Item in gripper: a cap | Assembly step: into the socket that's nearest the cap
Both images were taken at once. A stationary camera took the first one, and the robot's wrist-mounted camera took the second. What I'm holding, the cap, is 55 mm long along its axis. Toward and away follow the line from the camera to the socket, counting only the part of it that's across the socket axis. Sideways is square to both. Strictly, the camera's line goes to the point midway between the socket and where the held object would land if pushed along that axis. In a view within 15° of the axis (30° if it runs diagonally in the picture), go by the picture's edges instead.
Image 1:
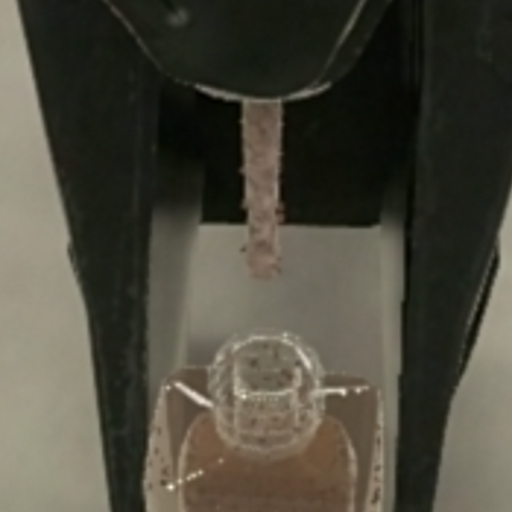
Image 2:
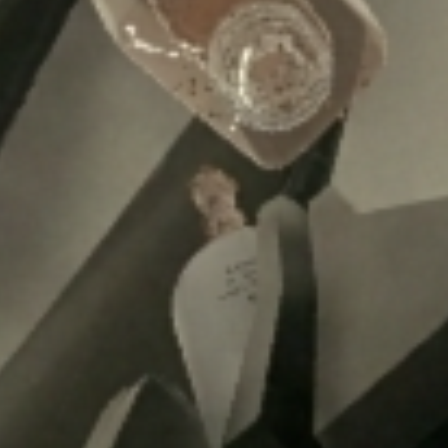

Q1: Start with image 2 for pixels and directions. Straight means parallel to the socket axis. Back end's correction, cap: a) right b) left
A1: a
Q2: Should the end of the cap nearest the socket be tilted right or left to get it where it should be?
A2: left
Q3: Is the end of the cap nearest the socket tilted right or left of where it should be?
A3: right
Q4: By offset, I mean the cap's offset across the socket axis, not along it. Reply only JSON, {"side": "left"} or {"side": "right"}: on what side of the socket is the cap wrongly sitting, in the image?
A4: {"side": "left"}
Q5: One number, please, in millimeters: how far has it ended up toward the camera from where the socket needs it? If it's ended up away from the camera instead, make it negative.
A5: -4.5 mm
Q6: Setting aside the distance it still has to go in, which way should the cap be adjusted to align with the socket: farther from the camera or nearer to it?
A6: Nearer
